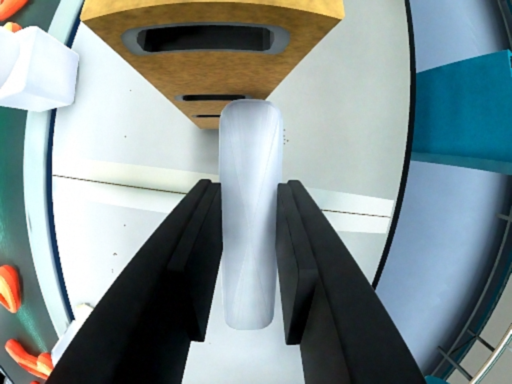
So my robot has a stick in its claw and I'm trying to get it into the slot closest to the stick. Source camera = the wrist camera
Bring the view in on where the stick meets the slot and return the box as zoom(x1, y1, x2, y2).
zoom(90, 40, 350, 300)
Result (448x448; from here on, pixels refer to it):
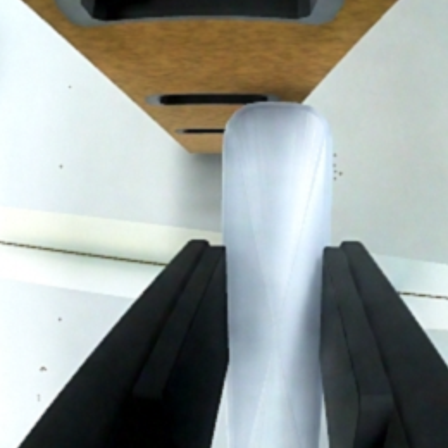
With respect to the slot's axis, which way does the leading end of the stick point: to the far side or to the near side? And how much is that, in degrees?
1° to the far side
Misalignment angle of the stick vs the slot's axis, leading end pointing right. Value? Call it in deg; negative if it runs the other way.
0
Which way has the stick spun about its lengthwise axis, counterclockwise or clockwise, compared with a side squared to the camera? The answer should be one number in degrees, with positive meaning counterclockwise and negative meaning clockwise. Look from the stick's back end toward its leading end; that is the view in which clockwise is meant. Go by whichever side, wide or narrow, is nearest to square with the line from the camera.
-3
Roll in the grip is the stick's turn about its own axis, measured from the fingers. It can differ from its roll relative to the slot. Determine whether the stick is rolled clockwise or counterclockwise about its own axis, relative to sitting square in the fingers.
clockwise
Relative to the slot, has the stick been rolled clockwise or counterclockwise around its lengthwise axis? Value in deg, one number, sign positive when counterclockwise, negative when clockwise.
4
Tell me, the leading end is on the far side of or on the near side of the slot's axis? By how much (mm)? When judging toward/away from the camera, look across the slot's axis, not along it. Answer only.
4 mm to the near side
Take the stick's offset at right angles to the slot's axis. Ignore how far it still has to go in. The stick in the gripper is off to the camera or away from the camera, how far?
To the camera, 4 mm.
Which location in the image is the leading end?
[279, 102]
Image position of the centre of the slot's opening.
[212, 99]
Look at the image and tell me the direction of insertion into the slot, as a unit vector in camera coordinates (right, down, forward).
[0.02, -0.98, -0.18]
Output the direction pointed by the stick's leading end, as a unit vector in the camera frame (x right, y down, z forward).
[0.02, -0.99, -0.16]
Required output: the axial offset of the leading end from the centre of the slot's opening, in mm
1
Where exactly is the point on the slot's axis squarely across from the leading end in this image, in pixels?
[212, 105]
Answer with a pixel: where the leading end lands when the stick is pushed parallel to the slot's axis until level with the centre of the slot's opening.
[279, 96]
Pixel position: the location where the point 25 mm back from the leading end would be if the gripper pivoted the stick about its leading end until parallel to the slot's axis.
[276, 233]
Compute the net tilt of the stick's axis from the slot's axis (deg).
1
